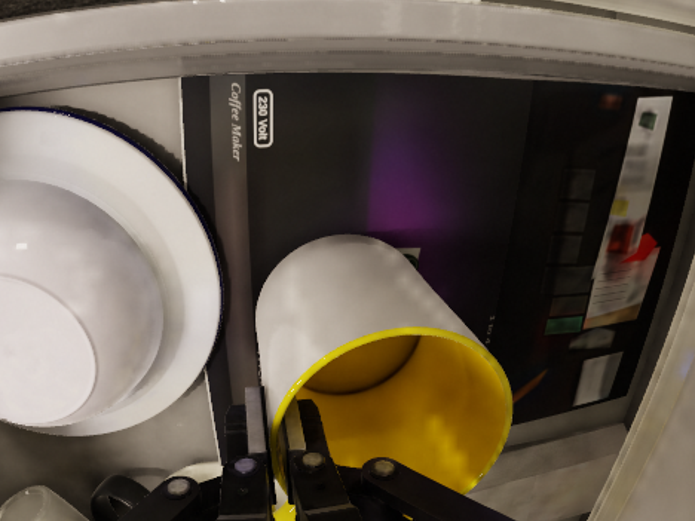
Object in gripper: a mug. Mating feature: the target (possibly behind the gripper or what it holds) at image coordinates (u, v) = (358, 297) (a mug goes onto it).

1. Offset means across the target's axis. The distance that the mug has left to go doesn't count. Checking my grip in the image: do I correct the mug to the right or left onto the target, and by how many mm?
Right, 11 mm

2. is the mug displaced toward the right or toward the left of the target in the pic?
toward the left

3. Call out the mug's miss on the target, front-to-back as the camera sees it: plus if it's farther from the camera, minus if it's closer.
+2 mm

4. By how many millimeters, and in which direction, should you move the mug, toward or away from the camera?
2 mm toward the camera

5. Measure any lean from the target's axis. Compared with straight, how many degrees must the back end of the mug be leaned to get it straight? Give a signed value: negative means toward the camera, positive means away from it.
+8°

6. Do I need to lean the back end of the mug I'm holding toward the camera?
No.
